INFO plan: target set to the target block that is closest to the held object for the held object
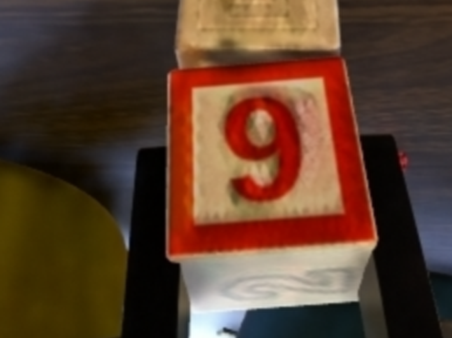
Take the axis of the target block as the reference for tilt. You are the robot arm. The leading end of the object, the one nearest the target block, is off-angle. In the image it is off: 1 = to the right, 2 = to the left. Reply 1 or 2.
2
